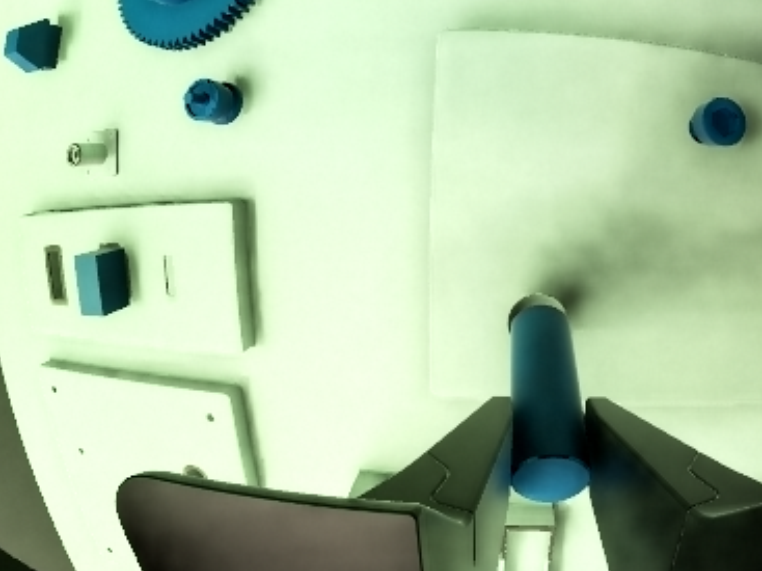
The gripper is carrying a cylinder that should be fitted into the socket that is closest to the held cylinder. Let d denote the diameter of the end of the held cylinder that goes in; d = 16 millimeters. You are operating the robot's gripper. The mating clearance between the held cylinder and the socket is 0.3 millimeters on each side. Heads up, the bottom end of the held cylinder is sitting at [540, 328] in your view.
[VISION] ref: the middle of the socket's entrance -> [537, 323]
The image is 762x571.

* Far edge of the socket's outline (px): [543, 350]
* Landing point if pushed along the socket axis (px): [538, 319]
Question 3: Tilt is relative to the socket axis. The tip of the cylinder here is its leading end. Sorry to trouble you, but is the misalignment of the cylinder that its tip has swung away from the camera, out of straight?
No
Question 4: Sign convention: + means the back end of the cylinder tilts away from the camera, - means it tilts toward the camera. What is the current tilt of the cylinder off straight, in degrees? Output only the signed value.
+19
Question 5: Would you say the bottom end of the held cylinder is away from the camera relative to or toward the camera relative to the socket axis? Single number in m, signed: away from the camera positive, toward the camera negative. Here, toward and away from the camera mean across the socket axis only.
-0.0010
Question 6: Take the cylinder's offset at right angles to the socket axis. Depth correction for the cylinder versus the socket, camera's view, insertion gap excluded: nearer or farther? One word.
farther
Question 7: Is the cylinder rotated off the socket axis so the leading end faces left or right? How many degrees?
Right, 5°
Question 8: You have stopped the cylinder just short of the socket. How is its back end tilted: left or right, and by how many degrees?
Left, 5°
